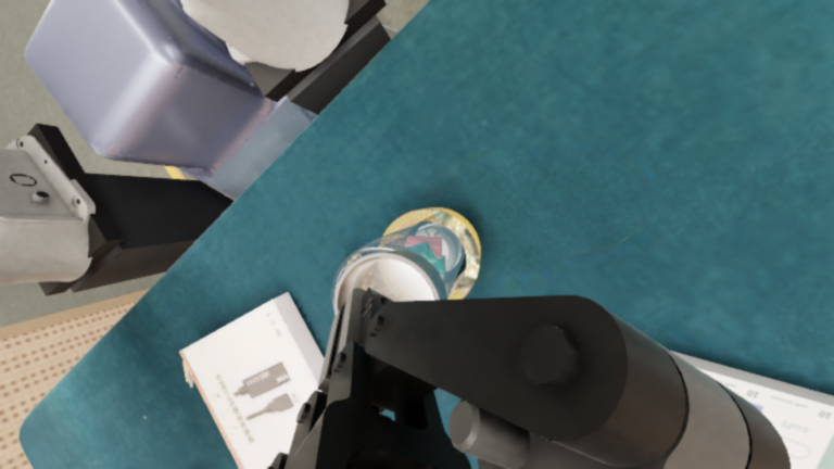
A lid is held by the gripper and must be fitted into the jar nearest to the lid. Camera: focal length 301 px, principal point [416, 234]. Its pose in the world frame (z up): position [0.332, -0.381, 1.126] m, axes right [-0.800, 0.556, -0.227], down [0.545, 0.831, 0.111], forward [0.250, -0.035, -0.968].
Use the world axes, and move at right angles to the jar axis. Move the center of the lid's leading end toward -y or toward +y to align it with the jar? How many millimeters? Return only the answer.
-y, 2.9 mm

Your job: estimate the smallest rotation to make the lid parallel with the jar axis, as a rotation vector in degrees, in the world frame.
[-4, -1, 0]

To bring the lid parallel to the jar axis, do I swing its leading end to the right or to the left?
left

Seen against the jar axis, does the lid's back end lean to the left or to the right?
left

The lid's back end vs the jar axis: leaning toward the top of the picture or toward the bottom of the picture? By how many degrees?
up, 2 degrees

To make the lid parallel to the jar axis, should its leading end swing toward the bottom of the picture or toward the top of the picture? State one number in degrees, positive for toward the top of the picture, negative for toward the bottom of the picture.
2

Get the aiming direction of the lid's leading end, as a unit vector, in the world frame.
[-0.02, 0.06, -1.00]

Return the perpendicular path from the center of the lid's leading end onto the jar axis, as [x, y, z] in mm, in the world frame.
[15.3, -2.9, 0.0]

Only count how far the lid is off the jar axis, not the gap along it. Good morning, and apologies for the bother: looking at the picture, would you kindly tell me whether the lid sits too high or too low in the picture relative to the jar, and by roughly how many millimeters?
Too high, by 6.3 mm

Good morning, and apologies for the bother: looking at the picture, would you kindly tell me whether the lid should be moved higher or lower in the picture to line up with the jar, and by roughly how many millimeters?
Lower, by 6.3 mm
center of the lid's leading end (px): [401, 296]
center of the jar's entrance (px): [381, 300]
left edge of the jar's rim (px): [336, 296]
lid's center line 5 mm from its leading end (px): [397, 299]
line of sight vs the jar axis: 27 degrees
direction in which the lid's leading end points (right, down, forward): [0.28, -0.07, 0.96]
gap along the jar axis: 10.0 mm
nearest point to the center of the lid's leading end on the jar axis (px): [374, 306]
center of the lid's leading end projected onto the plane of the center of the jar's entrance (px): [406, 290]
